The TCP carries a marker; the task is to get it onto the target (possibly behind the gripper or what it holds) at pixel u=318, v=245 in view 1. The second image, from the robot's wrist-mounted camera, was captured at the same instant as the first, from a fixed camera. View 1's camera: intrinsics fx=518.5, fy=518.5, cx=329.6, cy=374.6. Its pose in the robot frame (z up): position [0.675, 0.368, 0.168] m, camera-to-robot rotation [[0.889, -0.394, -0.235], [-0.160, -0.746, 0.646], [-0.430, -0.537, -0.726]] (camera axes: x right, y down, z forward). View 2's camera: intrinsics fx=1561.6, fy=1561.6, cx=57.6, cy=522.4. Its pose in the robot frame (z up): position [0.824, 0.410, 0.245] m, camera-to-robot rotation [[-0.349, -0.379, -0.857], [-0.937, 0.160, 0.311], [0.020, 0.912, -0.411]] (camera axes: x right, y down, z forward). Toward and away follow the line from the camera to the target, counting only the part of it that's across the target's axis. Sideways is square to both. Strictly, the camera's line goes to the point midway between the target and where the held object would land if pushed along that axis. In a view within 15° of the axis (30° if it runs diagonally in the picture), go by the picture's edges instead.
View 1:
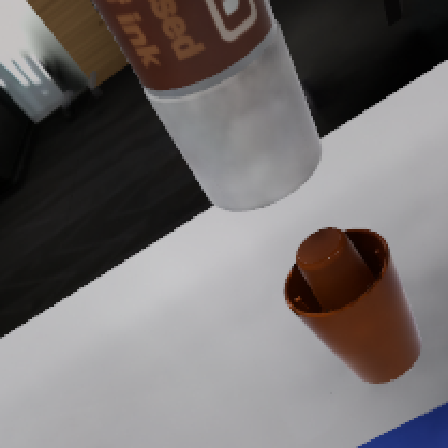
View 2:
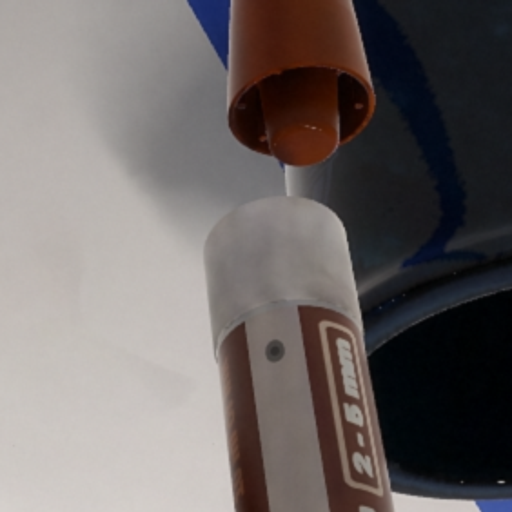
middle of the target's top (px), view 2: (304, 148)
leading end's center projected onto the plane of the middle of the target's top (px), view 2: (266, 167)
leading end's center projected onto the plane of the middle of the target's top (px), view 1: (303, 231)
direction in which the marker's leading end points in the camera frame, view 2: [-0.04, -0.84, 0.54]
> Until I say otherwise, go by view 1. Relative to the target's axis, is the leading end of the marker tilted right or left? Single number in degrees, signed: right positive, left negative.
-6
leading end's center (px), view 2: (273, 245)
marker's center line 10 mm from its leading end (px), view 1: (232, 103)
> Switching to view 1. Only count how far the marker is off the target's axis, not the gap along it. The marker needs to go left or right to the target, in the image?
Right
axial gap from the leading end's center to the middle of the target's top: 12.0 mm
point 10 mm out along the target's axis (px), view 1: (286, 193)
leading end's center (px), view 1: (263, 169)
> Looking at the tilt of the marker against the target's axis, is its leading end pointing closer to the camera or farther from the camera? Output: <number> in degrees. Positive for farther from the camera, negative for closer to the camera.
5
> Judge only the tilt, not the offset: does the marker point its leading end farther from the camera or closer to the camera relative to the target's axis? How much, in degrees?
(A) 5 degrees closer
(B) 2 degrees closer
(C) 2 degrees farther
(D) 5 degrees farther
D
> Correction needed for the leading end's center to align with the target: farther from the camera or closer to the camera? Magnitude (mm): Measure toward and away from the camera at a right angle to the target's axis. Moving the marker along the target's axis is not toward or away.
5.6 mm closer
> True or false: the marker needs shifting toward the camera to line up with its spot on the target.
True
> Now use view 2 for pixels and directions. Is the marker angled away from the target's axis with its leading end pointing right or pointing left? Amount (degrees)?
3 degrees left
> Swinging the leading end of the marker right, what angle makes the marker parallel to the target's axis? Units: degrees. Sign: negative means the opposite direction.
3
